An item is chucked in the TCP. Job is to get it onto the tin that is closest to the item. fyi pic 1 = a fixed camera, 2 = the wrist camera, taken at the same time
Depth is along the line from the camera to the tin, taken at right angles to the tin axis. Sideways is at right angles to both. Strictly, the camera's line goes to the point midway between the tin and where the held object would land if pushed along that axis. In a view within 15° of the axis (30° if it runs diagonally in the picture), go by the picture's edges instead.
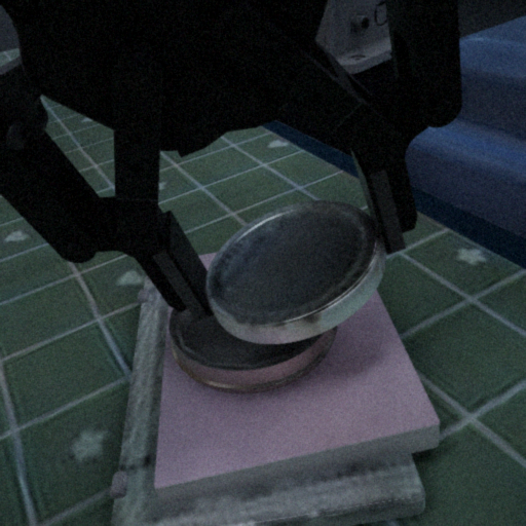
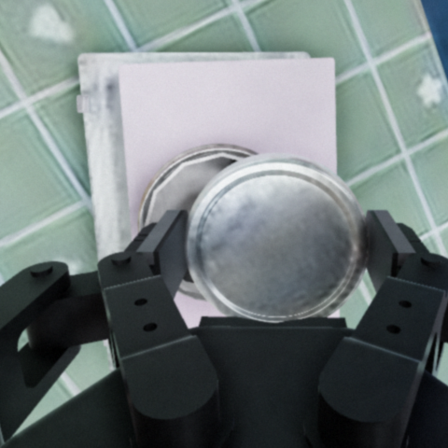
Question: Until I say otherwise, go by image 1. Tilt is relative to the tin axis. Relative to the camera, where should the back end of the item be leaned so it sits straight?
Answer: Away from the camera
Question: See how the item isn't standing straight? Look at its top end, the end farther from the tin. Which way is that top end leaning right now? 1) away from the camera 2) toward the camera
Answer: 2
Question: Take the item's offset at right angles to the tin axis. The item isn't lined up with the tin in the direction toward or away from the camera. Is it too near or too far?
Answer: Too near
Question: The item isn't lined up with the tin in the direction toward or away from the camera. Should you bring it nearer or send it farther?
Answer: Farther
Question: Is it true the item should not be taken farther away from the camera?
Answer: No
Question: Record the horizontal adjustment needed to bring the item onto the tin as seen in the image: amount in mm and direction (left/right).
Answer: 19 mm left
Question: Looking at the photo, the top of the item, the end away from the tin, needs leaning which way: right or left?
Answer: right
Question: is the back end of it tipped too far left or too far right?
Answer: left
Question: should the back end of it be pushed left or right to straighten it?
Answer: right
